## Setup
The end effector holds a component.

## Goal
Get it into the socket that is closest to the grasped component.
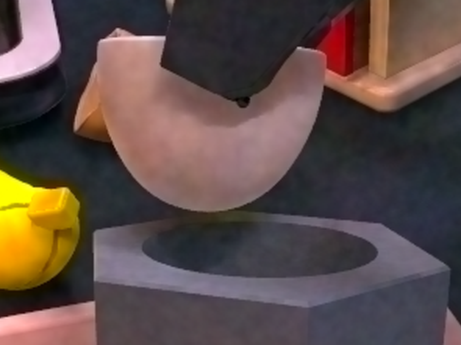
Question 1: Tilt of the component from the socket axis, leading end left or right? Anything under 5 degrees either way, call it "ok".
ok

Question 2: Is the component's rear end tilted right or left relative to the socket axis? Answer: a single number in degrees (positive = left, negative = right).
-2.9

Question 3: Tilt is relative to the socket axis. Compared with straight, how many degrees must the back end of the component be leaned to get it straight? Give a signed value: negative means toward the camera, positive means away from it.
-2.7°

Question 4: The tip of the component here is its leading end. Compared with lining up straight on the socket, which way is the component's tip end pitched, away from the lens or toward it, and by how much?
Toward the lens, 2.7°

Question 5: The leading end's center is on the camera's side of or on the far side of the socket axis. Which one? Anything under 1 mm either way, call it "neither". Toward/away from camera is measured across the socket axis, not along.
Far side

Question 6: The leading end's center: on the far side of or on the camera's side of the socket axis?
Far side
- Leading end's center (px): [202, 210]
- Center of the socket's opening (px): [259, 245]
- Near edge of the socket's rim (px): [264, 277]
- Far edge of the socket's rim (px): [256, 221]
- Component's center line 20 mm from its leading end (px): [209, 96]
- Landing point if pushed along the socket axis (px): [202, 233]
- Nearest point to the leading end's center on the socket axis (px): [260, 220]
